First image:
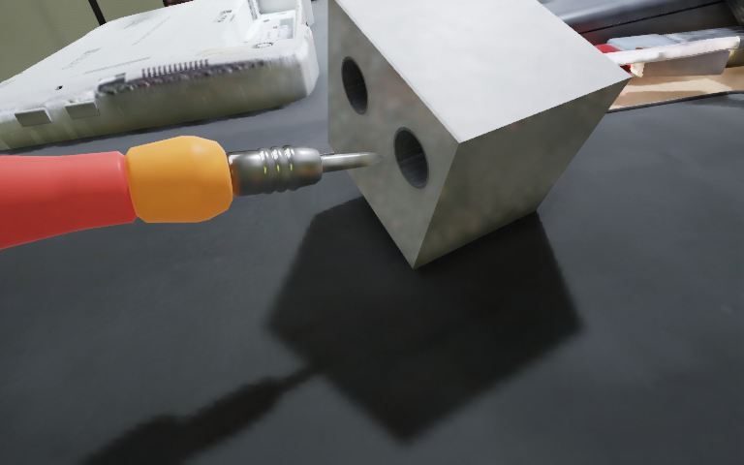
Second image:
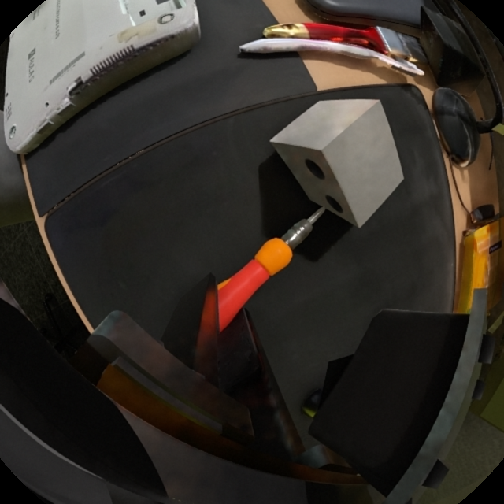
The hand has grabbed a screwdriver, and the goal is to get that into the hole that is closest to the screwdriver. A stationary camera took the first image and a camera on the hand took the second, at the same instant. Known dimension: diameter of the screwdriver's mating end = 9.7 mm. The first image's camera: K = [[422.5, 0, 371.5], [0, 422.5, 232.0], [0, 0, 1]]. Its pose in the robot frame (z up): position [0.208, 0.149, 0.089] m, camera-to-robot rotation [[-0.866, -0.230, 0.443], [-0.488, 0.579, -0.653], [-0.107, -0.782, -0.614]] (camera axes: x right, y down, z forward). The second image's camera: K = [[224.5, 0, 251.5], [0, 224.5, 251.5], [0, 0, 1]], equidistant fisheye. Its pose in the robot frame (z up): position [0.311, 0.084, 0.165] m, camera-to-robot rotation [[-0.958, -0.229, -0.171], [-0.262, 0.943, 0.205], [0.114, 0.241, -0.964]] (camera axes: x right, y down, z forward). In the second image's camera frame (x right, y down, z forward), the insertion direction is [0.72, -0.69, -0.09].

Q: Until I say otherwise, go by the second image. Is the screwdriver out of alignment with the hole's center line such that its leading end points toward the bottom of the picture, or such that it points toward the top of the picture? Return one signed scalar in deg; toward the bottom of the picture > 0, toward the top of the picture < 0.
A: 0
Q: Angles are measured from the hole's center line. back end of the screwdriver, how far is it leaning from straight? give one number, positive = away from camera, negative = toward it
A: -12°
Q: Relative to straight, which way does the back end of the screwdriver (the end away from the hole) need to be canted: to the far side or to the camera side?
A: Far side
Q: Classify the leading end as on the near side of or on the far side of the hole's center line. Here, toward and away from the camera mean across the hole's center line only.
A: Near side
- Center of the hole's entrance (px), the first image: (410, 158)
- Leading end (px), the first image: (382, 157)
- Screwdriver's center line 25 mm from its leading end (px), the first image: (276, 169)
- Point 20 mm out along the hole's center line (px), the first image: (334, 187)
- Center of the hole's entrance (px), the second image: (334, 204)
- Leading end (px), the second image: (325, 206)
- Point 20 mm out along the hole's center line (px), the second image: (311, 226)
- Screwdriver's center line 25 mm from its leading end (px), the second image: (297, 233)
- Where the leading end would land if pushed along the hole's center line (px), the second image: (332, 200)
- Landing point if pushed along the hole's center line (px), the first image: (403, 149)
